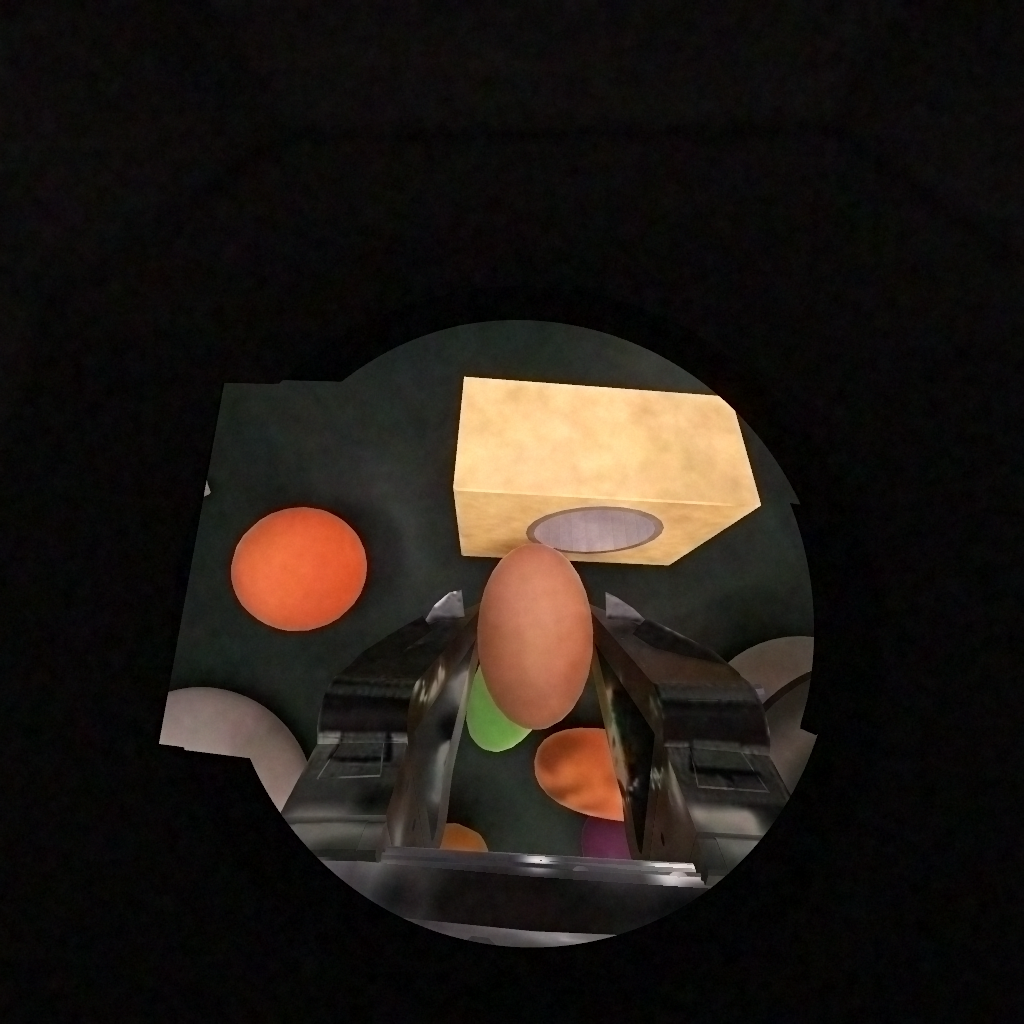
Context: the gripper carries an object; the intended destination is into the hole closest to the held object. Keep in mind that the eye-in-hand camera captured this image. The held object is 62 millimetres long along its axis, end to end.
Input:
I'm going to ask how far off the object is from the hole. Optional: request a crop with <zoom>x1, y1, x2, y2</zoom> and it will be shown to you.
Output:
<zoom>330, 450, 790, 910</zoom>
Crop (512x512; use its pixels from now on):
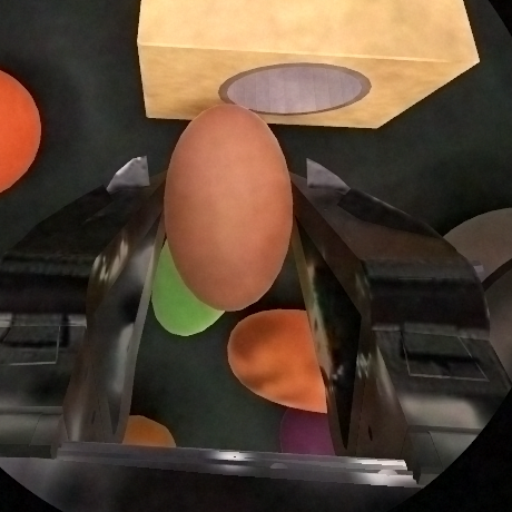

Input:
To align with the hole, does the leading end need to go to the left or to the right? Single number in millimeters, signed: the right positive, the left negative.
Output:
22

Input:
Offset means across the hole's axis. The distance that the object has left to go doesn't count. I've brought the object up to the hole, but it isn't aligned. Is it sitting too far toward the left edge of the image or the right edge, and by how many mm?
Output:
The left edge, 22 mm

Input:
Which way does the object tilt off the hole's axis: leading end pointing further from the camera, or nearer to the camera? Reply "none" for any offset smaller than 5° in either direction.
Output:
Nearer

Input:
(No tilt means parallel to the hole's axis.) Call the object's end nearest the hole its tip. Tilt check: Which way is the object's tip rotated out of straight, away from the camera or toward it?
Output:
The tip is rotated 7° toward the camera.
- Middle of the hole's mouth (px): (292, 93)
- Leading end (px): (228, 104)
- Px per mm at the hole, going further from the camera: 1.1
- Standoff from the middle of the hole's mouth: 4 mm
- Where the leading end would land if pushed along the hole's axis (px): (228, 93)
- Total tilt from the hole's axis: 7°
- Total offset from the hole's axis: 22 mm
